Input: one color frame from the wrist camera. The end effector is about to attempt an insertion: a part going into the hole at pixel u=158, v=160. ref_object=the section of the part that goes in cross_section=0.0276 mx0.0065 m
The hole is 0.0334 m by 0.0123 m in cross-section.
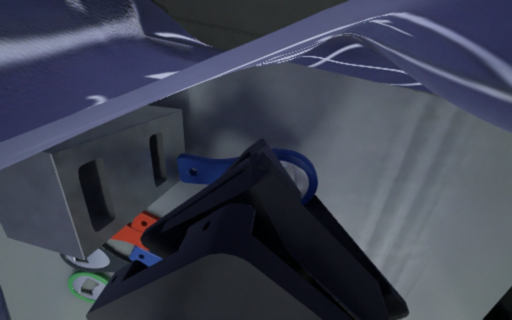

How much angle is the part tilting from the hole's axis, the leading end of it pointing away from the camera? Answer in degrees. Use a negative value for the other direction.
-7.0

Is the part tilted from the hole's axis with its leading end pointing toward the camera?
yes

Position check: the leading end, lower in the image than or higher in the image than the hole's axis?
lower

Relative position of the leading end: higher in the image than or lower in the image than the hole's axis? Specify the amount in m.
0.0025 m lower

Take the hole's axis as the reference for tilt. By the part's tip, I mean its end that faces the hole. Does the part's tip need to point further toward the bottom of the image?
No

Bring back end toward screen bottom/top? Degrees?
Toward screen bottom, 1.6°

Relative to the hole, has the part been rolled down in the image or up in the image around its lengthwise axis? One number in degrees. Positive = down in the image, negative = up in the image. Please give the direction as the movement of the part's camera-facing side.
11.0

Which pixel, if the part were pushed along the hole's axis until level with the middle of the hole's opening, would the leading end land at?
[176, 167]

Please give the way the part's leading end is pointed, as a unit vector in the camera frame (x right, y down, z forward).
[-0.99, -0.14, 0.09]

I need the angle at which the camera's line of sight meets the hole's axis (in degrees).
55.4

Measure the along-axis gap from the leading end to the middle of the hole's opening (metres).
0.0017

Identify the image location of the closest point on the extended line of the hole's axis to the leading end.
[161, 160]

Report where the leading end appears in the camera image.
[178, 167]

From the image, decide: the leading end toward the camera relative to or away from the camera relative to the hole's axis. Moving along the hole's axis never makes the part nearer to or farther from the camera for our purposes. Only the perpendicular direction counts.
away

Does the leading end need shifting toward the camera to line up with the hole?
yes
